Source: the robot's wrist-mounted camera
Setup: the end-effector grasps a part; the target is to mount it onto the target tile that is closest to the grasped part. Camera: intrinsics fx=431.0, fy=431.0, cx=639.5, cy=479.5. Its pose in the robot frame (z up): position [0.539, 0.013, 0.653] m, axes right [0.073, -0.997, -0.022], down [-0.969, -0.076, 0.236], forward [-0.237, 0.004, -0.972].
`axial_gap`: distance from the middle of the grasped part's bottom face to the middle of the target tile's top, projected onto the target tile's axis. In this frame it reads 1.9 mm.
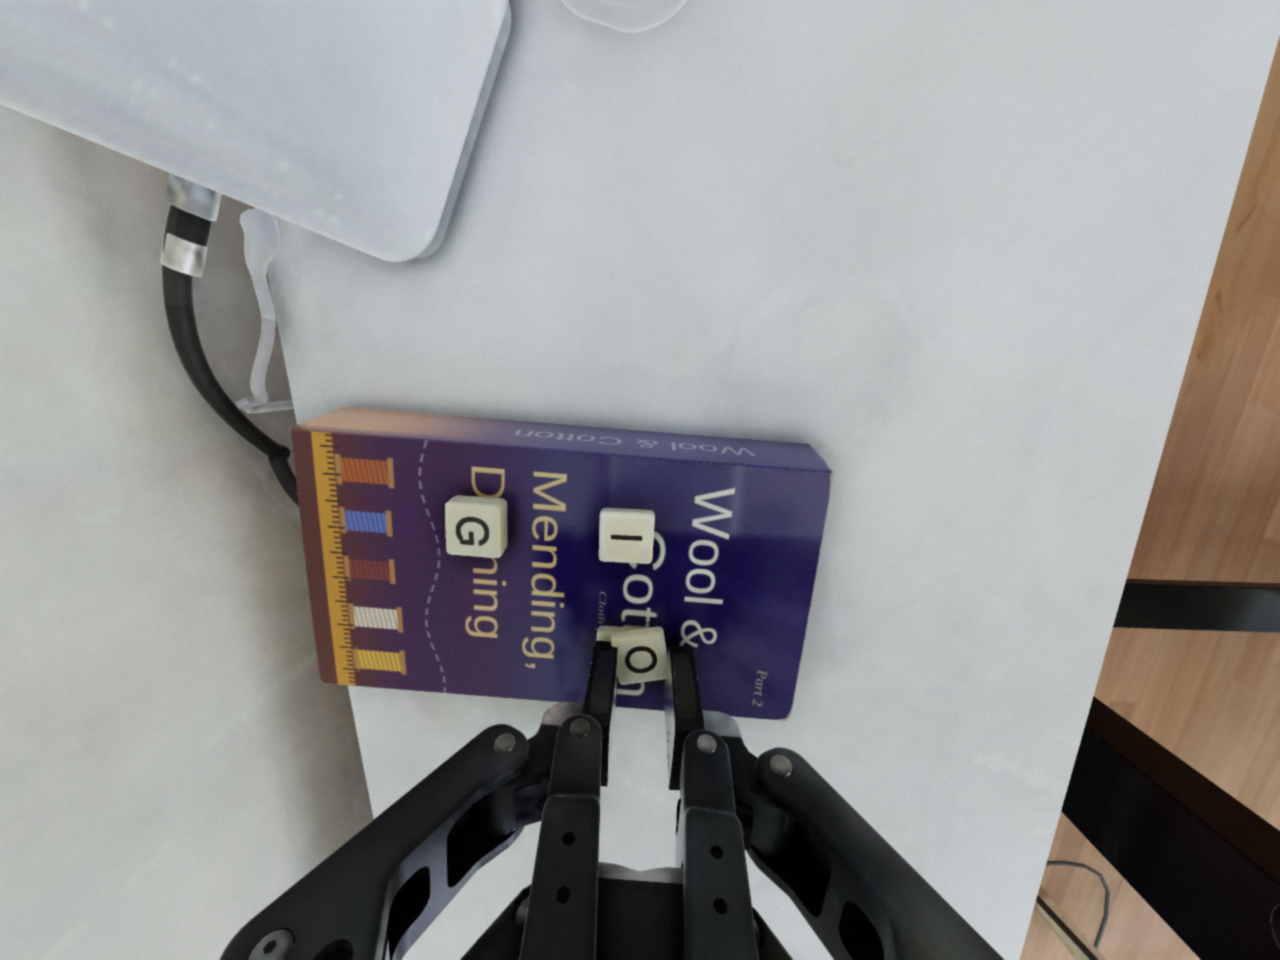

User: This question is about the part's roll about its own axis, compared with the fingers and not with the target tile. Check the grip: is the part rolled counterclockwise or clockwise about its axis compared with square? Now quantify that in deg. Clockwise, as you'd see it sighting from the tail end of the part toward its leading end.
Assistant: counterclockwise, 14 degrees

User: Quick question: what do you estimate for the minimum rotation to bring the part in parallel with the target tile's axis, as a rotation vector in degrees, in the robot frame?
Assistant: [0, -3, 0]

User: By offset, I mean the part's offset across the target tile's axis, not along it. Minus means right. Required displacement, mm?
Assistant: 7 mm

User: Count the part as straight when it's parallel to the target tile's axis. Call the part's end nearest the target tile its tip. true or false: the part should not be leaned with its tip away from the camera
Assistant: true

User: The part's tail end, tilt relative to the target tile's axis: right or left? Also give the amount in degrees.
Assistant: 0 degrees

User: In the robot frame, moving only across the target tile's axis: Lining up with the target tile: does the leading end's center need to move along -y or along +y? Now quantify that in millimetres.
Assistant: +y, 7 mm

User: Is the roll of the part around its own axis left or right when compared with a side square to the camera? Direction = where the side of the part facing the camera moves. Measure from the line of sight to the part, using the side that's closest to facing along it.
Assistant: left

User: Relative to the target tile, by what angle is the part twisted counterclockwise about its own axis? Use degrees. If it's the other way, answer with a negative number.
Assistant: 14

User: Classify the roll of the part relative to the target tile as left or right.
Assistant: left

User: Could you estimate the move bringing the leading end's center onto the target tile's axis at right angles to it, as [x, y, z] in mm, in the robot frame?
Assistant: [-3.4, 7.3, 0.0]

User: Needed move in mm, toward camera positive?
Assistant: -3 mm
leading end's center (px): [640, 652]
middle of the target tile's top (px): [620, 655]
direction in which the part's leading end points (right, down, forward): [0.01, -0.18, 0.98]
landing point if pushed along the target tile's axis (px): [640, 649]
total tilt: 3 degrees
